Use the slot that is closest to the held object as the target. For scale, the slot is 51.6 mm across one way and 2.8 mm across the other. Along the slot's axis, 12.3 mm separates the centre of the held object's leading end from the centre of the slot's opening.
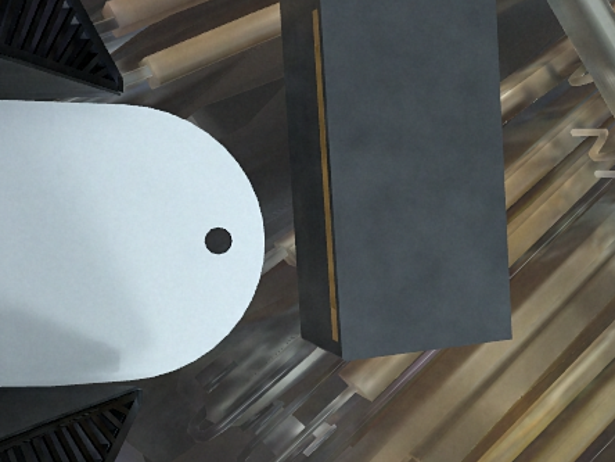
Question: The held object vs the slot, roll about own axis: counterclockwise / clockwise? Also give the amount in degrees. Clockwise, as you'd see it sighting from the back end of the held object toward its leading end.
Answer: 4 degrees counterclockwise

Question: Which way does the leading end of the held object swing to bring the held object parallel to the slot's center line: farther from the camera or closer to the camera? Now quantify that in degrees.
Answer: 1 degree closer

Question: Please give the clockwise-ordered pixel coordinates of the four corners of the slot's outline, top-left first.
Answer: (315, 44), (319, 43), (335, 309), (331, 307)

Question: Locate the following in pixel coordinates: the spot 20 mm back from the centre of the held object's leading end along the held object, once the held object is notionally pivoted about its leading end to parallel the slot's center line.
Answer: (155, 248)

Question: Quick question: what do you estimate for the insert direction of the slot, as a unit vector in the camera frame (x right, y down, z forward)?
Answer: [0.89, -0.08, 0.45]

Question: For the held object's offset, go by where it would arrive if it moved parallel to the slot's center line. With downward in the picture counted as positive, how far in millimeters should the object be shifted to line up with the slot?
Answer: -11.3 mm

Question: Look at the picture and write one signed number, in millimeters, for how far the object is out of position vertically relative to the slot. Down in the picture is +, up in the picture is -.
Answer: +11.3 mm

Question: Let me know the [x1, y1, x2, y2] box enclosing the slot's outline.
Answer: [315, 43, 335, 309]

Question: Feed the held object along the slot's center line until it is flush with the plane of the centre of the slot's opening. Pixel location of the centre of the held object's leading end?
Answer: (326, 235)

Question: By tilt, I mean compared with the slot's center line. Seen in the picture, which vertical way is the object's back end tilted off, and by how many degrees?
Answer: Up, 3°

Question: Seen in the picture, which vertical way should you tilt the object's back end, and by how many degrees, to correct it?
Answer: Down, 3°

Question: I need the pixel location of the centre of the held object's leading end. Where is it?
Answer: (263, 240)

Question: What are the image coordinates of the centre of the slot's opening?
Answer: (325, 177)
